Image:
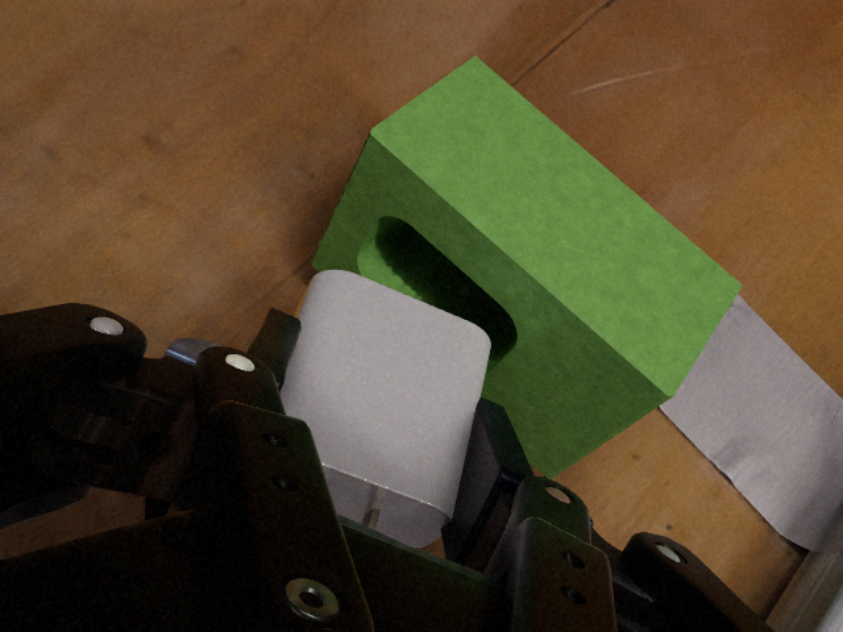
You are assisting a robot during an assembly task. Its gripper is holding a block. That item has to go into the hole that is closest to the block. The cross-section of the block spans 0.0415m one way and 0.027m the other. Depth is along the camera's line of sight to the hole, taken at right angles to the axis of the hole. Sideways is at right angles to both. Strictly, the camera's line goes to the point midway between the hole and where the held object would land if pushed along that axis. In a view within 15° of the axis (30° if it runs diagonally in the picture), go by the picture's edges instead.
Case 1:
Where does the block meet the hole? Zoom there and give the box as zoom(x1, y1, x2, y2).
zoom(110, 50, 570, 510)
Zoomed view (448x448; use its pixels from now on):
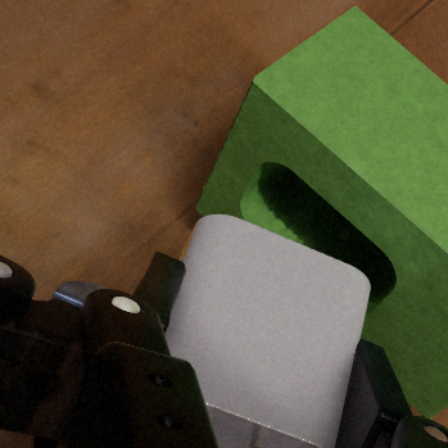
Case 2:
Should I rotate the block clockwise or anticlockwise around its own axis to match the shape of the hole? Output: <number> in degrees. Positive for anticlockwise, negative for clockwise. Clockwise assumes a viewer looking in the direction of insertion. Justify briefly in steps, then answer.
Across its leading end, its midline runs from (189, 235) to (357, 305)
Matched to the hole, that would run from (189, 236) to (358, 304)
So it's rolled about 1° clockwise
Final answer: 1
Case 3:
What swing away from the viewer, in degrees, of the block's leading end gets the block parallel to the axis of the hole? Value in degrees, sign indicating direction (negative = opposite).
-2
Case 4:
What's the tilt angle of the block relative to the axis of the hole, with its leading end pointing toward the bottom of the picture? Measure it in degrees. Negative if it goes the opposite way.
-24
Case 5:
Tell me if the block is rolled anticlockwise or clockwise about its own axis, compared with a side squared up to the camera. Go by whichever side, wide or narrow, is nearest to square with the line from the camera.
Clockwise
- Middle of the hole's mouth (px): (314, 242)
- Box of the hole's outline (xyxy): [240, 162, 395, 315]
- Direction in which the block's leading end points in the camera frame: [0.22, -0.79, 0.57]
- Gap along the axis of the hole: 13.9 mm
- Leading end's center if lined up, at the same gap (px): (279, 276)
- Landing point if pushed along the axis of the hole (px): (310, 237)
